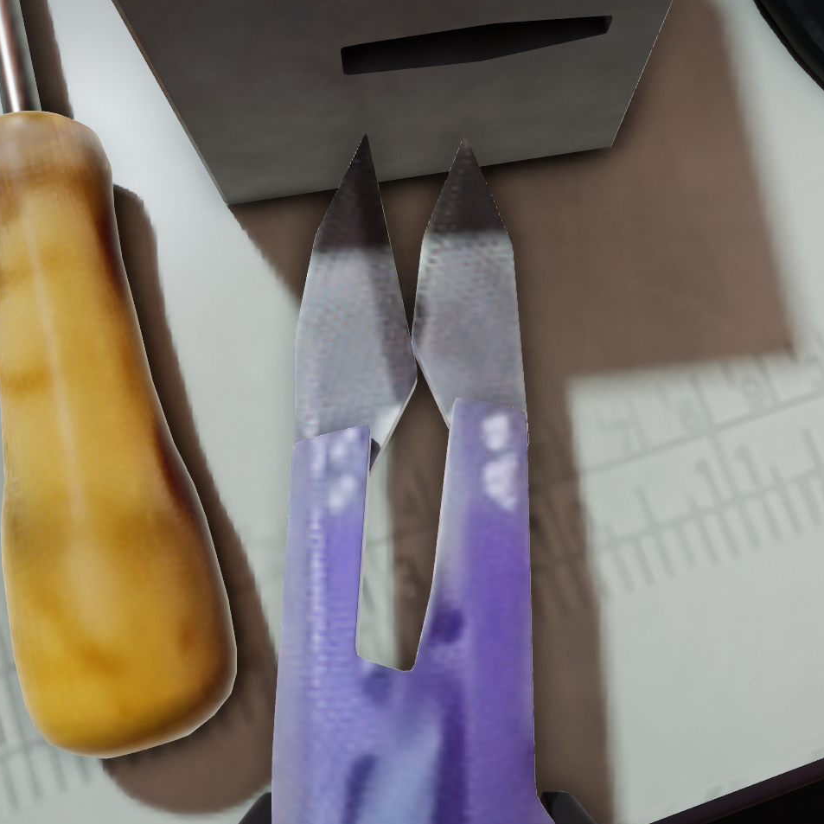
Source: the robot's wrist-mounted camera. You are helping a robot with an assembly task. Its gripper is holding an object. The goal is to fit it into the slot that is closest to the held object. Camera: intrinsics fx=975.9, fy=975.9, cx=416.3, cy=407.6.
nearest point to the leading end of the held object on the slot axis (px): [481, 73]
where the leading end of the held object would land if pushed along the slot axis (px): [410, 109]
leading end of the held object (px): [414, 135]
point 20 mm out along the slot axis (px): [506, 213]
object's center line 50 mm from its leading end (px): [406, 537]

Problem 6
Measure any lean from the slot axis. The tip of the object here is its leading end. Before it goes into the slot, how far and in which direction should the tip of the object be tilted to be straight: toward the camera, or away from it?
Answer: 10° toward the camera

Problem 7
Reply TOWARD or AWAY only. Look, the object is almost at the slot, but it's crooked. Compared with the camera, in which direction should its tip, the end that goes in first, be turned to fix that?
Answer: TOWARD
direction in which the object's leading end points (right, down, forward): [0.02, -0.95, 0.32]
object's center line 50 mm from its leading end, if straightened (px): [481, 539]

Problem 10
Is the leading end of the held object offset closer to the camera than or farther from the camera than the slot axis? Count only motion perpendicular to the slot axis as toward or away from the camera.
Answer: farther
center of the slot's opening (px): [476, 44]

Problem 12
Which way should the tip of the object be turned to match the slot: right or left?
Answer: Left

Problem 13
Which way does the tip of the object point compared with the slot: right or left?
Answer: Right
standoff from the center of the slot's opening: 4 mm
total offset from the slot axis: 15 mm
